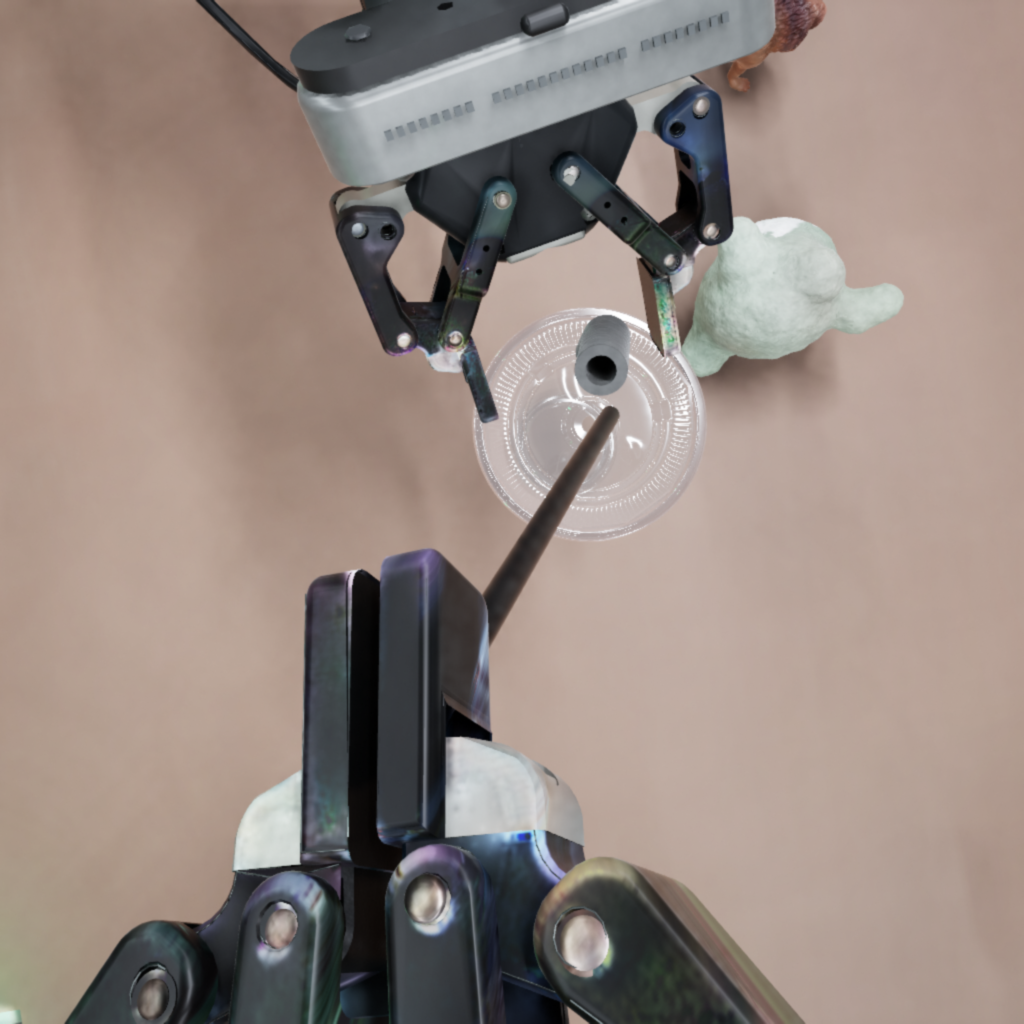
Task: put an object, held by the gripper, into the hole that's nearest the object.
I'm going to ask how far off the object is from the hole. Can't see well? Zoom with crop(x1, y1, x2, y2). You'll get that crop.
crop(540, 290, 730, 480)
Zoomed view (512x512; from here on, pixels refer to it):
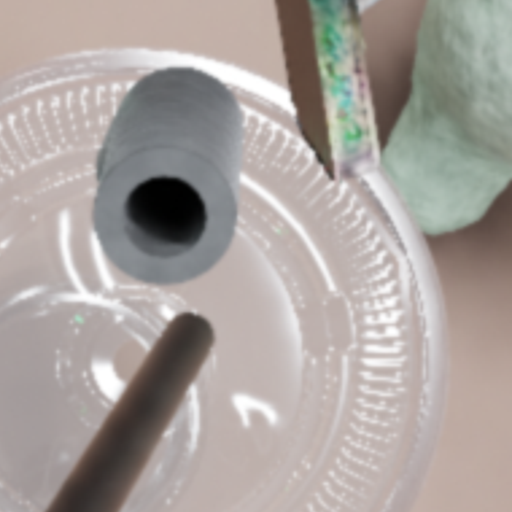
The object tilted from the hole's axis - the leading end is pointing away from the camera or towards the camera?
away
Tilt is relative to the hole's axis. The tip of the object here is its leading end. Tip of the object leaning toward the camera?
No
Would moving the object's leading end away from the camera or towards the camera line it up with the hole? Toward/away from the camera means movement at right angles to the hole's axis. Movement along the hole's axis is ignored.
away
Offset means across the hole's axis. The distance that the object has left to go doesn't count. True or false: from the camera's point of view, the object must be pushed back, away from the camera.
True
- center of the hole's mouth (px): [164, 217]
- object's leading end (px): [189, 337]
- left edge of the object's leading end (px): [163, 333]
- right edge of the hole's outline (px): [206, 223]
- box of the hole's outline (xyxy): [122, 176, 206, 257]
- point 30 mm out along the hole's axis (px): [151, 289]
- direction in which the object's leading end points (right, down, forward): [0.24, -0.34, 0.91]
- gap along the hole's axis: 51.0 mm
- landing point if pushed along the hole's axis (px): [205, 207]
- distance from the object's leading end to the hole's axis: 5.5 mm
